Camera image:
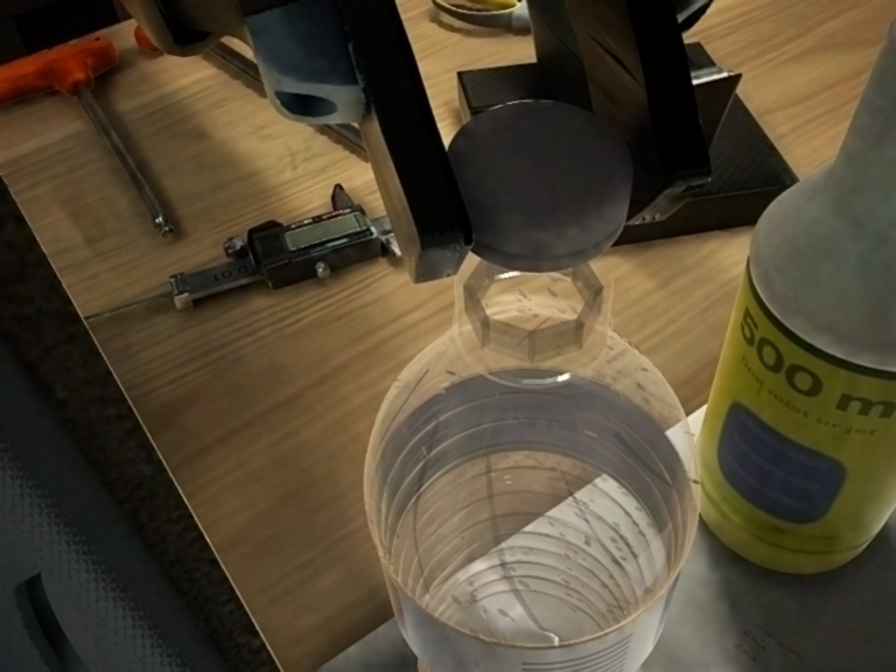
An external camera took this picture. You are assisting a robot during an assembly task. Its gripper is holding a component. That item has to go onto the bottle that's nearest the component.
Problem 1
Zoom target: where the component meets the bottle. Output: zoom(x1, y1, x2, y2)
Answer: zoom(340, 100, 670, 430)
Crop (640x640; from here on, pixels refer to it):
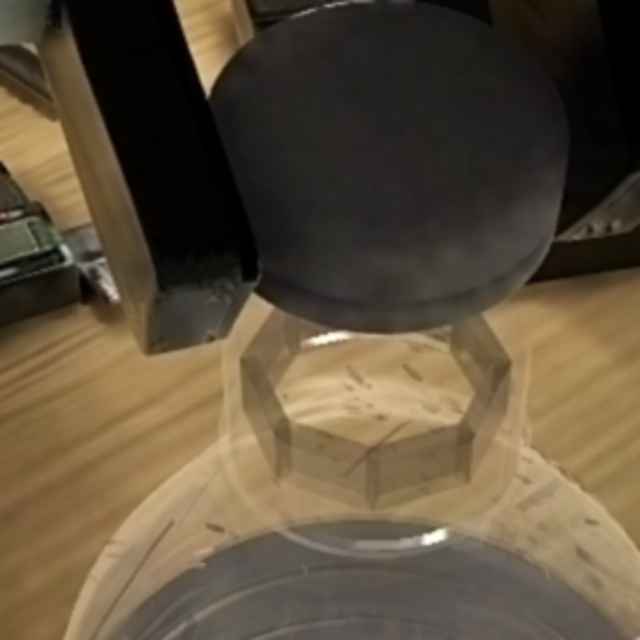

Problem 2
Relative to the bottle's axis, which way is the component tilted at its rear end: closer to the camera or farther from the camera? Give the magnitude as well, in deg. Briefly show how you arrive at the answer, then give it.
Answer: If it were straight, the component would be seen about 51° from end-on
It's seen about 45° from end-on
Its rear end leans 51 - 45 = 6° closer to the camera, so its bottom points farther from the camera
Final answer: Closer, 6°

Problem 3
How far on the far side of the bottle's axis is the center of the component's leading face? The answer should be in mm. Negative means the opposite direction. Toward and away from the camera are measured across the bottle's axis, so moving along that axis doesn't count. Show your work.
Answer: Bottom at (378, 203), bottle at (374, 359)
Gap along the axis ≈ 11.9 mm
Pushed straight on, it lands at (375, 319)
Its miss has a component of 40.9 px farther from the camera
Scale that way ≈ 8.77 px/mm
Offset = 40.9 / 8.77 = 4.7 mm
Final answer: 4.7

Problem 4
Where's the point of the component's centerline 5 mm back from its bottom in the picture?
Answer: (382, 154)

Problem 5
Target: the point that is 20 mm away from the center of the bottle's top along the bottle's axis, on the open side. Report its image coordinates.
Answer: (379, 155)

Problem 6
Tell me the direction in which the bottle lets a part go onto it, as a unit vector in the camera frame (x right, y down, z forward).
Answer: [0.06, 0.67, 0.74]

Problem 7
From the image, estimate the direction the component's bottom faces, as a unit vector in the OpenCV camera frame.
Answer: [0.03, 0.58, 0.81]

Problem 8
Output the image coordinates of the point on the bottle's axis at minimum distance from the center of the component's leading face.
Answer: (377, 244)
